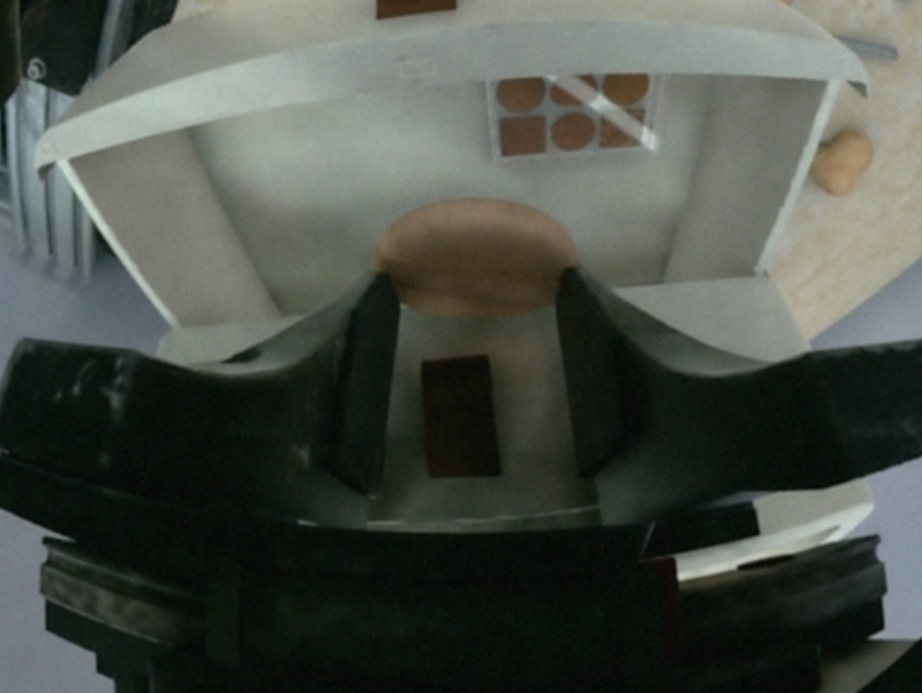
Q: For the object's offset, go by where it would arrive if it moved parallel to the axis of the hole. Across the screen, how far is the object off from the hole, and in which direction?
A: 9.9 mm to the right
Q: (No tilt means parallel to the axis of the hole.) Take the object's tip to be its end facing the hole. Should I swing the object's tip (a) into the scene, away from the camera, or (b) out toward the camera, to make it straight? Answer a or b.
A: a
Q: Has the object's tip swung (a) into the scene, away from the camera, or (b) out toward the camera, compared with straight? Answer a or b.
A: b
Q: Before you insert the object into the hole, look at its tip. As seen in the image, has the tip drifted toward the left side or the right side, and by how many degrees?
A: The right side, 2 degrees
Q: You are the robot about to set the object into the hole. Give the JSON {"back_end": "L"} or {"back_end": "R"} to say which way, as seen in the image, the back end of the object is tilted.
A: {"back_end": "L"}
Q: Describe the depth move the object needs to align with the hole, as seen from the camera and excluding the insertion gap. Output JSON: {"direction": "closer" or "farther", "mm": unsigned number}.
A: {"direction": "closer", "mm": 6.5}
